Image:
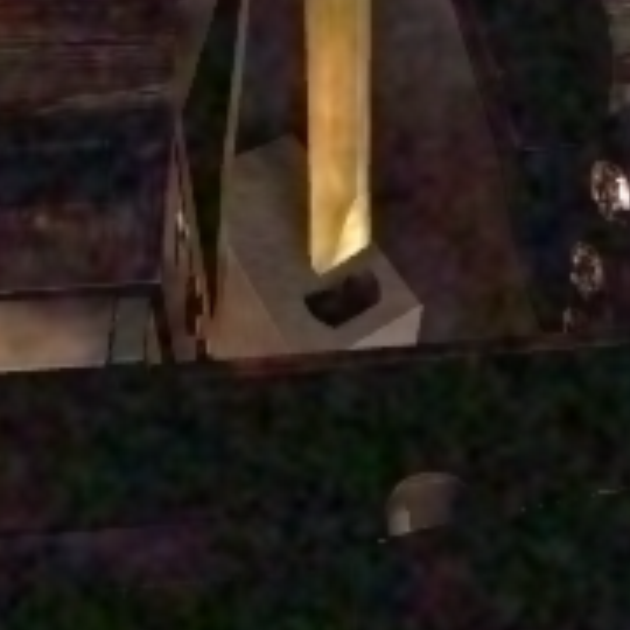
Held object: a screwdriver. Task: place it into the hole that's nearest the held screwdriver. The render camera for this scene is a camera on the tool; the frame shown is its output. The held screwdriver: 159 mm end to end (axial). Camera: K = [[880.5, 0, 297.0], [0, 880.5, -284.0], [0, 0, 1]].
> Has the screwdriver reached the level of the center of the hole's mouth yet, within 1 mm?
Yes
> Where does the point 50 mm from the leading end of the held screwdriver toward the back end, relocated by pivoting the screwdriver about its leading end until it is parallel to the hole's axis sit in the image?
[365, 55]
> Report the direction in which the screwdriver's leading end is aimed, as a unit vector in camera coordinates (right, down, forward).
[0.02, 0.94, 0.35]
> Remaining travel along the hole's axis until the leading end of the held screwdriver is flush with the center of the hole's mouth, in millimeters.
0.8 mm
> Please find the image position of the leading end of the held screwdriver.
[340, 255]
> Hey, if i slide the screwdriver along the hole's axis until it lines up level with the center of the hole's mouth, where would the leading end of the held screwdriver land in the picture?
[339, 258]
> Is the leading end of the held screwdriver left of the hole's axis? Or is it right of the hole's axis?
Left
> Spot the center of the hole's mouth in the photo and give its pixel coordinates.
[341, 290]
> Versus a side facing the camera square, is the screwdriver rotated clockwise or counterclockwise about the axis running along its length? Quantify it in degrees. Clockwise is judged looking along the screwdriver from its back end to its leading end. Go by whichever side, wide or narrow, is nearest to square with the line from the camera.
Counterclockwise, 35°
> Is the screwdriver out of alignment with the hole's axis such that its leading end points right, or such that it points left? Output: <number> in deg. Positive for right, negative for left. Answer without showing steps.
6
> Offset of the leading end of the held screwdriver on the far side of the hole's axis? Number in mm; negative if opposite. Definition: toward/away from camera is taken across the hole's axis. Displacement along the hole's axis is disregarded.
6.7
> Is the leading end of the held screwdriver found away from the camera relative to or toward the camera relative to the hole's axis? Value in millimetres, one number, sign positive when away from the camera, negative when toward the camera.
6.7
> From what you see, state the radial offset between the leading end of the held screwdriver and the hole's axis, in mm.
6.8 mm
